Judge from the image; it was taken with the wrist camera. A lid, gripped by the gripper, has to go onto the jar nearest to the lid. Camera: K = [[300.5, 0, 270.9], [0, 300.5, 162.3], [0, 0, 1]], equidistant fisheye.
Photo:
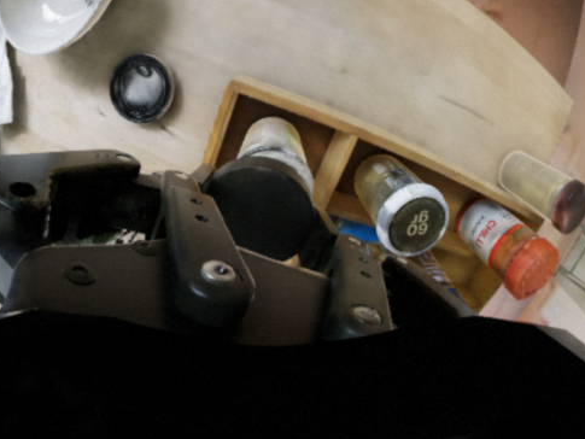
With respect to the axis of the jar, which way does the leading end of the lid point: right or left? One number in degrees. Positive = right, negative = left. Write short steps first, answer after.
Leading end at (257, 208)
10 mm back along its center line: (256, 219)
If it were straight, that would be at (256, 219)
The difference has a component of 0.1 px left
At about 2.37 px/mm, that's 0.1 / 2.37 = 0.0 mm
Its back end leans asin(0.0 / 10) = 0° that way
=> 0
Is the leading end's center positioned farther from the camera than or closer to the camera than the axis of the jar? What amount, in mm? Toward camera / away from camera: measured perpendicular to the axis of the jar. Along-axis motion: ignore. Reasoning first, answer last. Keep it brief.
Leading end at (257, 208), jar at (269, 196)
Gap along the axis ≈ 22.2 mm
Pushed straight on, it lands at (259, 188)
Its miss has a component of 7.5 px closer to the camera
Scale that way ≈ 1.73 px/mm
Offset = 7.5 / 1.73 = 4.3 mm
=> 4.3 mm closer
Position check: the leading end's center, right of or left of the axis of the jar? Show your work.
Leading end at (257, 208), jar at (269, 196)
Gap along the axis ≈ 22.2 mm
Pushed straight on, it lands at (259, 188)
Its miss has a component of 10.7 px left
Scale that way ≈ 1.91 px/mm
Offset = 10.7 / 1.91 = 5.6 mm
=> Left
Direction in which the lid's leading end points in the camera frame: [0.02, -0.34, 0.94]
